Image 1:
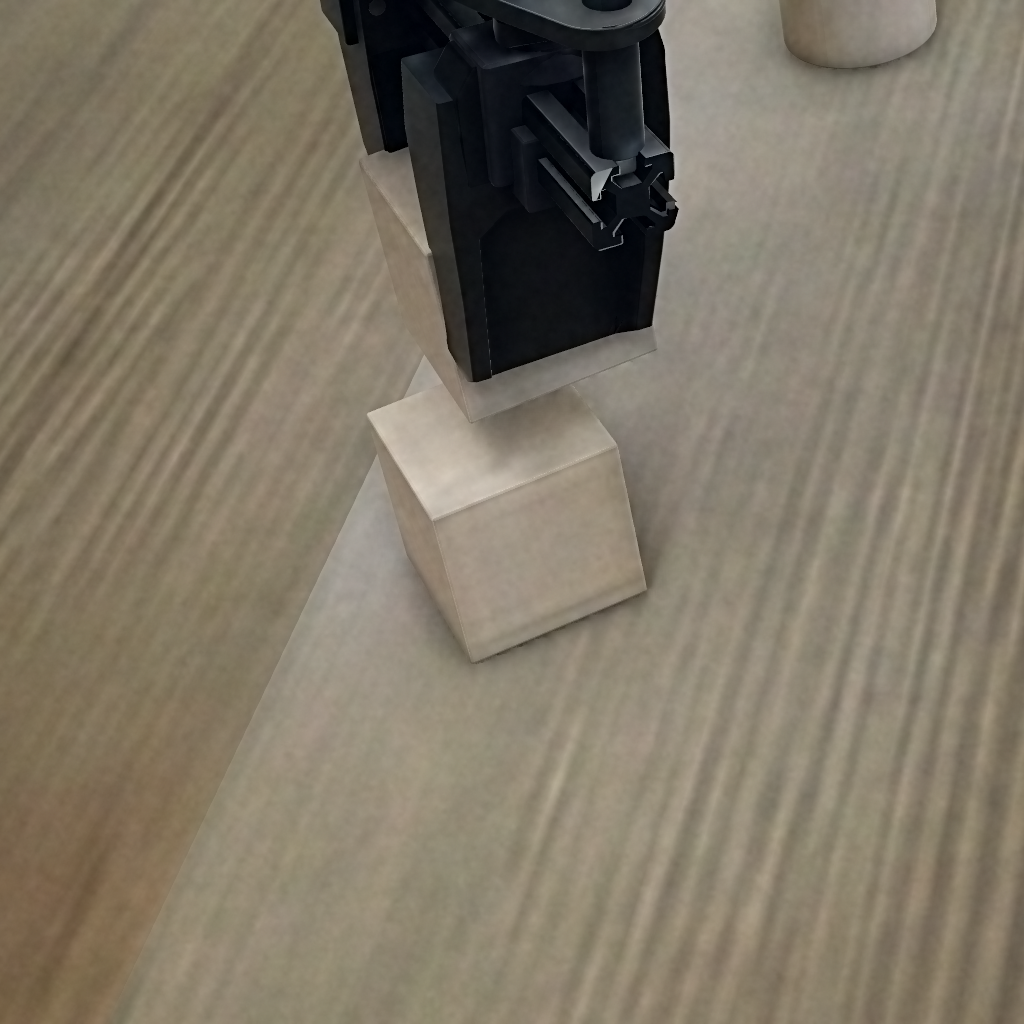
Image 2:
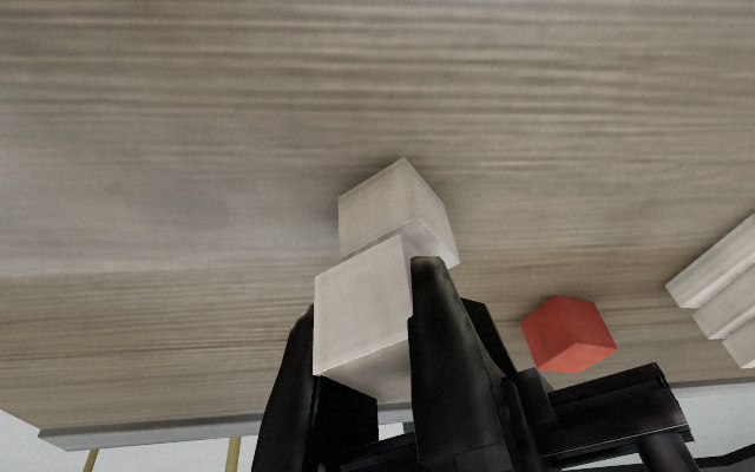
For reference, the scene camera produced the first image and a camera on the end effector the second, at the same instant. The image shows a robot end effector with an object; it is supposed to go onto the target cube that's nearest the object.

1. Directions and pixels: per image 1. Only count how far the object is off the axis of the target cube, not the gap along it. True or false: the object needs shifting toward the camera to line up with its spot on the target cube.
True
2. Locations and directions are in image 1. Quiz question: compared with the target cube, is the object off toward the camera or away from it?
Away from it
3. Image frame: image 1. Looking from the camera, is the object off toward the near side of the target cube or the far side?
Far side
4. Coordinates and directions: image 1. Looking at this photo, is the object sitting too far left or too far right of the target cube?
It's sitting too far right.
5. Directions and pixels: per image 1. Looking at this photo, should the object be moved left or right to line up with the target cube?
It should be moved left.
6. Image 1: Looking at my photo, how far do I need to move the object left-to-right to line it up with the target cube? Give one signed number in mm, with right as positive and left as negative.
-8.5 mm
